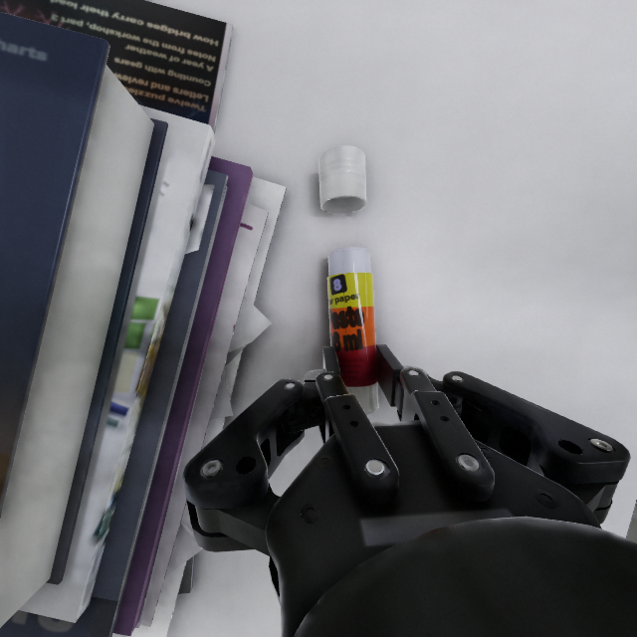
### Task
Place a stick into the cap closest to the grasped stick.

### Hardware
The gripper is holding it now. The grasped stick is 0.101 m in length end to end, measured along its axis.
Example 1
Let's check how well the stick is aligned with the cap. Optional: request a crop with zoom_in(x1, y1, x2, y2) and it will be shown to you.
zoom_in(170, 150, 490, 470)
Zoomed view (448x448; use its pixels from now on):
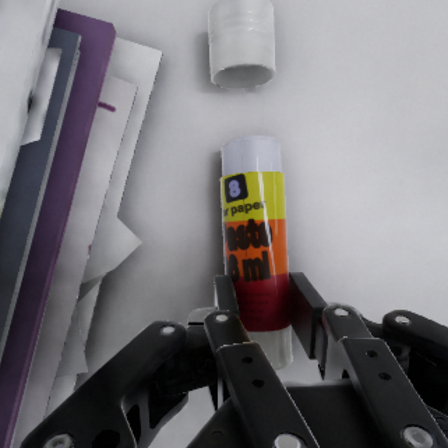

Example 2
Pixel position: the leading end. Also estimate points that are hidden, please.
(250, 141)

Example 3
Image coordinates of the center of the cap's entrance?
(242, 77)

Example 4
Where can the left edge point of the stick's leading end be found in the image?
(223, 143)

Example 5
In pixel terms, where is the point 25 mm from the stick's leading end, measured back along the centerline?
(252, 196)

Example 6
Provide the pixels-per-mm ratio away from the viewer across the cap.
0.9

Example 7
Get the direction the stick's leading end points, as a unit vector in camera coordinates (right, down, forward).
[-0.05, -1.00, -0.02]

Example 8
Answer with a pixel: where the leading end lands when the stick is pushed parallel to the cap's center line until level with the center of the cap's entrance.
(247, 78)

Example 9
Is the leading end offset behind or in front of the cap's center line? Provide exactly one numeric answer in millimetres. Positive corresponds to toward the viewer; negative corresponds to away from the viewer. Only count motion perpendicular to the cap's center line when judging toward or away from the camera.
-2

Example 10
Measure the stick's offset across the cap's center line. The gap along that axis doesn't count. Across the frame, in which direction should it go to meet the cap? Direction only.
left

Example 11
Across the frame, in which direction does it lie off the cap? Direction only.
right

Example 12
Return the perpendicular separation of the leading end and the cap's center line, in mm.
3
